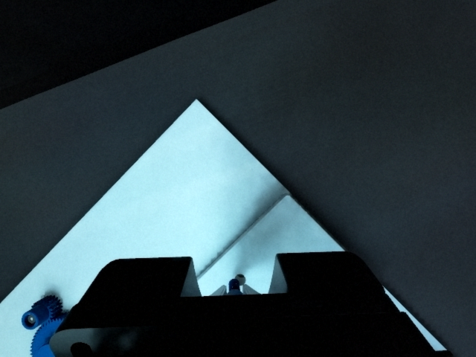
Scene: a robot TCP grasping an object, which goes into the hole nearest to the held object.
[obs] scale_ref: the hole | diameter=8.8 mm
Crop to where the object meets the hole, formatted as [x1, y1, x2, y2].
[180, 240, 280, 340]
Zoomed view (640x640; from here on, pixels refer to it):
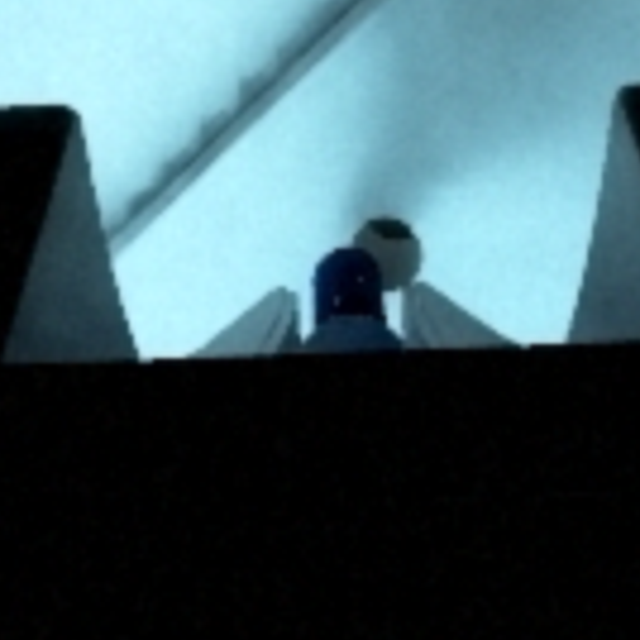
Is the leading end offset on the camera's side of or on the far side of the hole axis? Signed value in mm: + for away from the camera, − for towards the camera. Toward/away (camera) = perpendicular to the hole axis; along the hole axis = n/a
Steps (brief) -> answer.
Leading end at [347, 279], hole at [386, 254]
Gap along the axis ≈ 6.6 mm
Pushed straight in, it lands at [353, 253]
Its miss has a component of 7.1 px away from the camera
Scale that way ≈ 8.01 px/mm
Offset = 7.1 / 8.01 = 0.9 mm
Answer: 0.9
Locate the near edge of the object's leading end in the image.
[354, 244]
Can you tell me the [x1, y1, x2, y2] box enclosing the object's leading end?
[312, 244, 382, 313]
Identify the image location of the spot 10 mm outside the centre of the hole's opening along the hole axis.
[378, 294]
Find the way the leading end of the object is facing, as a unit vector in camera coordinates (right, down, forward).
[-0.04, -0.01, 1.00]
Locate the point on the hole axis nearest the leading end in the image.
[381, 280]
